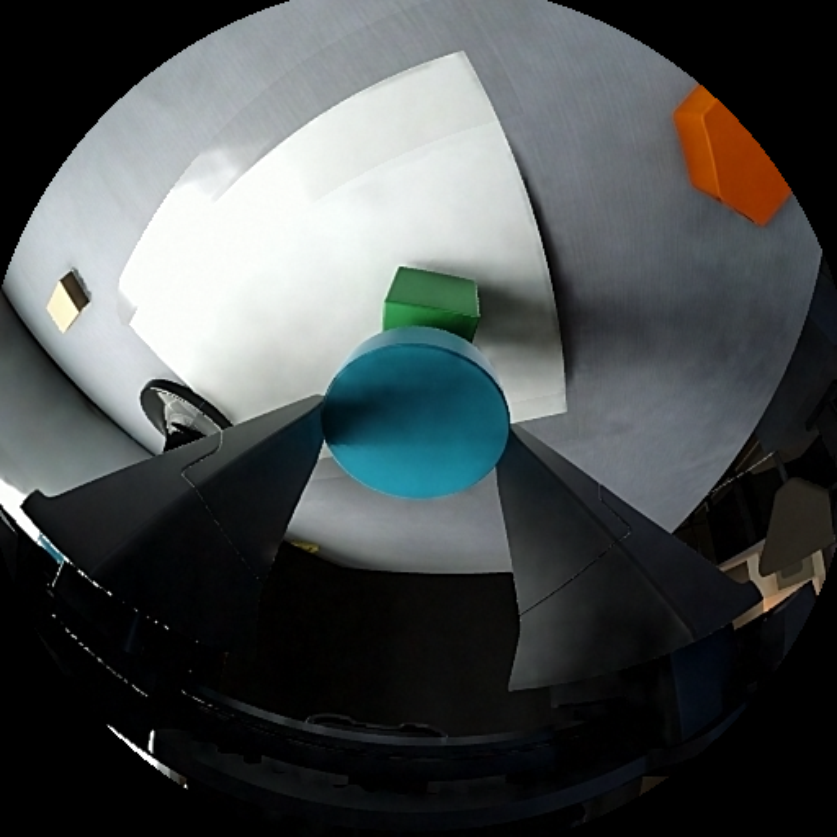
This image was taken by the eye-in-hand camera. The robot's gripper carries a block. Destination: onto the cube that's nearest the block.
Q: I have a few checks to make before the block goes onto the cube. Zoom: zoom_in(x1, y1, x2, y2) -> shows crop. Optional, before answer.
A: zoom_in(300, 240, 550, 490)
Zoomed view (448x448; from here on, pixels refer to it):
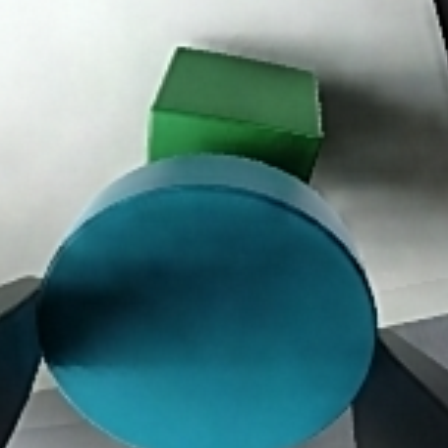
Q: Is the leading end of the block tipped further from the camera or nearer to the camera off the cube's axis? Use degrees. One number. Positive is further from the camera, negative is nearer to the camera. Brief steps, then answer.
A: If it were straight, the block would be seen about 50° from end-on
It's seen about 33° from end-on
Its back end leans 50 - 33 = 17° nearer to the camera, so its leading end points further from the camera
So: +17
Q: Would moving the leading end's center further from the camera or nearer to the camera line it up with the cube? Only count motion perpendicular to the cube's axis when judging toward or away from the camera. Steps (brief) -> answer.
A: Leading end at x=209, y=299, cube at x=224, y=190
Gap along the axis ≈ 12.1 mm
Pushed straight on, it lands at x=216, y=249
Its miss has a component of 59.9 px further from the camera
Scale that way ≈ 4.28 px/mm
Offset = 59.9 / 4.28 = 14.0 mm
So: Nearer
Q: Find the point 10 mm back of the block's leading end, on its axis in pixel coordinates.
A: x=206, y=334
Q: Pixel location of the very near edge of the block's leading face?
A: x=229, y=153
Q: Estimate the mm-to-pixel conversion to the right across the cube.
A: 6.1
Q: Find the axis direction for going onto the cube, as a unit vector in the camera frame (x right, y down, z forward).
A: [0.10, -0.78, 0.62]
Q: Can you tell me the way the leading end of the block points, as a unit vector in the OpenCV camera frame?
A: [0.05, -0.57, 0.82]
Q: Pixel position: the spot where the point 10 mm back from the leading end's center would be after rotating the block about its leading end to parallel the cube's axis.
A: x=202, y=347
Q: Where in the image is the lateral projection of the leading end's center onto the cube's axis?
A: x=217, y=239
